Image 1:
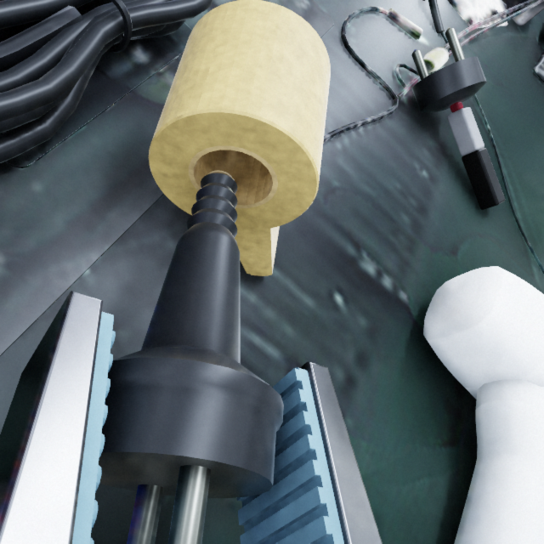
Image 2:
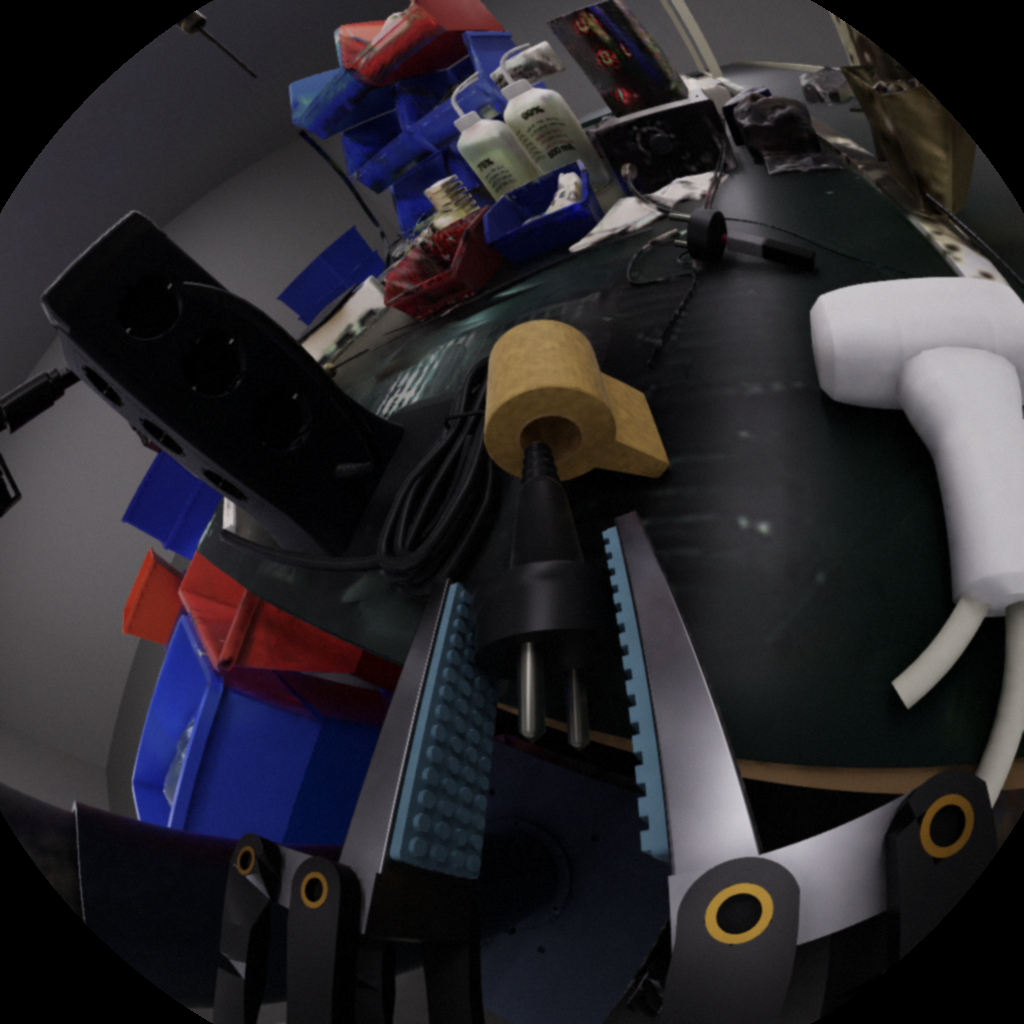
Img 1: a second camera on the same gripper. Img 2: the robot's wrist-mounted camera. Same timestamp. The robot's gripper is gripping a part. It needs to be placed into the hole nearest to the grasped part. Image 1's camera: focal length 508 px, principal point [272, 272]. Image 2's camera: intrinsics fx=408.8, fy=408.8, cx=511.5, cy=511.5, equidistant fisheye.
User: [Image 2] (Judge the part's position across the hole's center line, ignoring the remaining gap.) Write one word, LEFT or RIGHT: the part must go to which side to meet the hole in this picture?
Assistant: RIGHT
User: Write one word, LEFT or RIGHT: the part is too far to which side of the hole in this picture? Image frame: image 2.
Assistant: LEFT
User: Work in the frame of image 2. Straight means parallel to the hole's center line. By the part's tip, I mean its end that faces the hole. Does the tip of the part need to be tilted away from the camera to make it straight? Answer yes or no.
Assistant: no
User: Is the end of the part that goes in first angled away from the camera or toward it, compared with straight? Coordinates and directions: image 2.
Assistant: away
